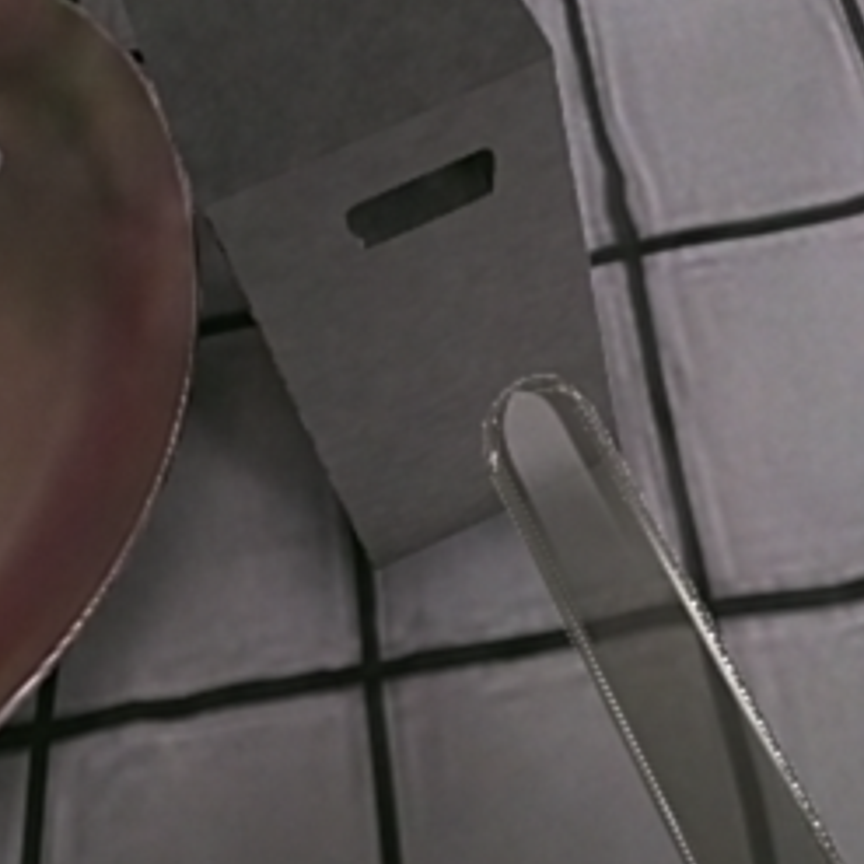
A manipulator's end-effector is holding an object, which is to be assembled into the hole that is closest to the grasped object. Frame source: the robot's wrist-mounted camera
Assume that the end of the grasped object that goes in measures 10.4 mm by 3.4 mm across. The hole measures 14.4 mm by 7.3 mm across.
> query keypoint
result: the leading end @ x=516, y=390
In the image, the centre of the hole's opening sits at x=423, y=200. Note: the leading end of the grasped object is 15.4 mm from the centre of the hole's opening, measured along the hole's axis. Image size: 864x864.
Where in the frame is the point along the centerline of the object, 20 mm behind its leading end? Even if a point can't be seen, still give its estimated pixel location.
x=624, y=594
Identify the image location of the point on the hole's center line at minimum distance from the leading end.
x=493, y=339
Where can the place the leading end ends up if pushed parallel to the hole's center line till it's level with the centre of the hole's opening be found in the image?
x=449, y=254
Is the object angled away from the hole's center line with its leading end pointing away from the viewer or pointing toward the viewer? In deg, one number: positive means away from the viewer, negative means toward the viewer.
+1.2
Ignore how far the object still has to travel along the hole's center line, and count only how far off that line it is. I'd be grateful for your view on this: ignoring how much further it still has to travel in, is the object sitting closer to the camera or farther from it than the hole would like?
farther
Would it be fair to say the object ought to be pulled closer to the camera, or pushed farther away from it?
pulled
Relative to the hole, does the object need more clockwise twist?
Yes.
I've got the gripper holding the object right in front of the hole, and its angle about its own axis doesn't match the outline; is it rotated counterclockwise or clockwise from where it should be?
It's rotated 18.6° counterclockwise from where it should be.
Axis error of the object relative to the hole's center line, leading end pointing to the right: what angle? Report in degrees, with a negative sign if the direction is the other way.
-1.3
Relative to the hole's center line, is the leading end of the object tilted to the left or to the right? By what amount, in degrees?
left, 1.3 degrees
